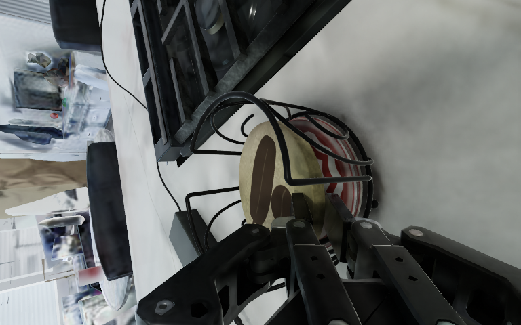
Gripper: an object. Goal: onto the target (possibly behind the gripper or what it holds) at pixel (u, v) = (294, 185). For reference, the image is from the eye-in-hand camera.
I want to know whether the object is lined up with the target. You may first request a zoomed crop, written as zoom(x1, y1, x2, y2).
zoom(160, 30, 450, 320)
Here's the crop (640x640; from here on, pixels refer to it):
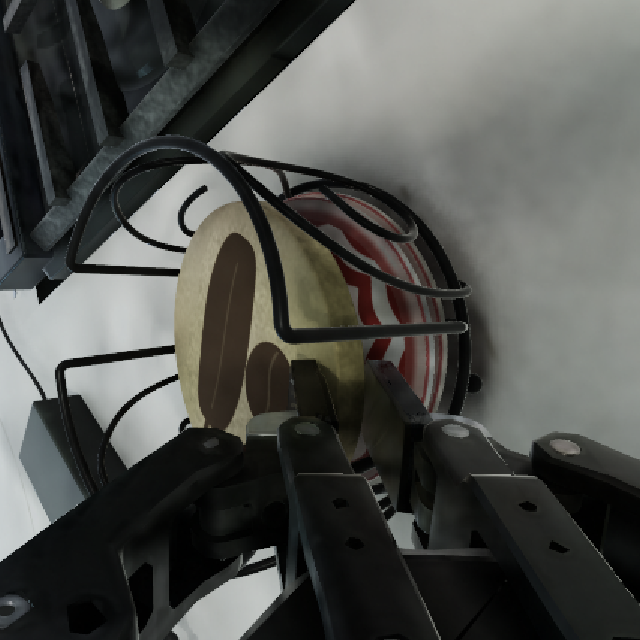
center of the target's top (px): (297,343)
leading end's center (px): (263,352)
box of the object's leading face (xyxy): [195, 202, 366, 506]
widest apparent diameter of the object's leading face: 306 px
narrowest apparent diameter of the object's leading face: 166 px
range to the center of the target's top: 21.9 cm
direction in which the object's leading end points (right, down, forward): [0.87, -0.07, 0.48]
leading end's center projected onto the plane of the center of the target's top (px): (297,347)
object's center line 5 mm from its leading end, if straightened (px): (251,353)
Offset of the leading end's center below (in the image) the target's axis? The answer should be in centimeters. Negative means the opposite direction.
0.1
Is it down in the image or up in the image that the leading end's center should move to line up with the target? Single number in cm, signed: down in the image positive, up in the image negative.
-0.1
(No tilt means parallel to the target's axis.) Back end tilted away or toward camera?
away
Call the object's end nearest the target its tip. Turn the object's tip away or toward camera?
away
